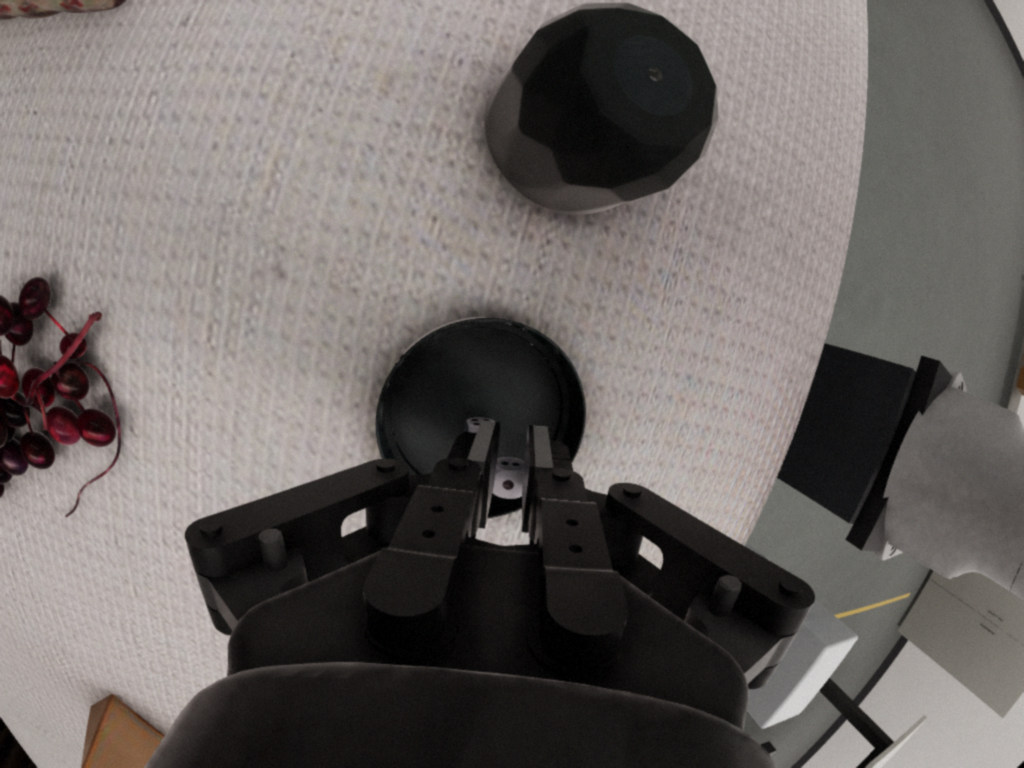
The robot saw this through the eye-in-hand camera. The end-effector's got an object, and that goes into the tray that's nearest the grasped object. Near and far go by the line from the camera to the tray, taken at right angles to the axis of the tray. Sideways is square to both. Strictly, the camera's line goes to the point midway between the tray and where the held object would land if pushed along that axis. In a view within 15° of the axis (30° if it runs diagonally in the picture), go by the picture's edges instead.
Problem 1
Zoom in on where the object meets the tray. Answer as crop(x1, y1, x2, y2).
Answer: crop(240, 150, 730, 640)
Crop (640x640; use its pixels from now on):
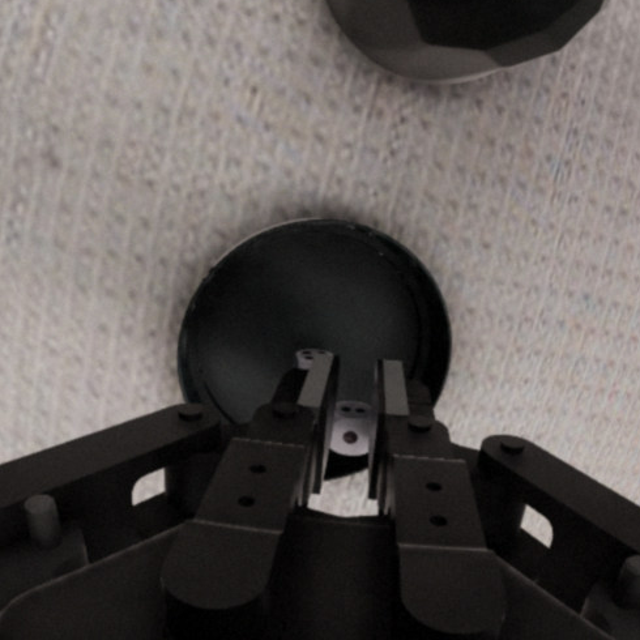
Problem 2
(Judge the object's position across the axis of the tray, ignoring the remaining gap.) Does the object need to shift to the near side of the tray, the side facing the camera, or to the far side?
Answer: near
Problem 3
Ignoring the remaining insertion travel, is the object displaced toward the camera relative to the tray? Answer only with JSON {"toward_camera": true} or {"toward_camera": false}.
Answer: {"toward_camera": false}
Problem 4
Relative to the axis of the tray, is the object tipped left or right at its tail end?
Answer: Left
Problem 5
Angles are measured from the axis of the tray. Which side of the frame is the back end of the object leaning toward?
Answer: Left
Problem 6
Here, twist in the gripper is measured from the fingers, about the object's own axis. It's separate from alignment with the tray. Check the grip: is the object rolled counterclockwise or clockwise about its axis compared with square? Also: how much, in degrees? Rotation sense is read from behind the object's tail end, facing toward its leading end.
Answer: 0 degrees
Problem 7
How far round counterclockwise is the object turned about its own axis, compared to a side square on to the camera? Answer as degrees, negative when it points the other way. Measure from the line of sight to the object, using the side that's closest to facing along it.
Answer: 0
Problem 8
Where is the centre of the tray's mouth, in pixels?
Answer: [320, 361]
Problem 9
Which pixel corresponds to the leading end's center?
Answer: [352, 418]
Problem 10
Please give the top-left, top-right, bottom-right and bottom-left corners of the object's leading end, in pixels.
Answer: [334, 398], [373, 403], [369, 437], [331, 433]
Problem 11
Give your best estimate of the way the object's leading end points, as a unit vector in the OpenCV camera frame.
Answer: [0.04, -0.28, 0.96]
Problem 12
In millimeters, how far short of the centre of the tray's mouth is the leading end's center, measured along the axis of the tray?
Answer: 5.7 mm
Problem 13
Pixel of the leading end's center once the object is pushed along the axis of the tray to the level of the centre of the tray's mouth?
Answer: [347, 410]
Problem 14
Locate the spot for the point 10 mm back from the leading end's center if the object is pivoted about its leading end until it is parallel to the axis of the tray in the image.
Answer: [360, 434]
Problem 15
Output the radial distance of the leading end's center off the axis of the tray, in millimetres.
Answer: 18.2
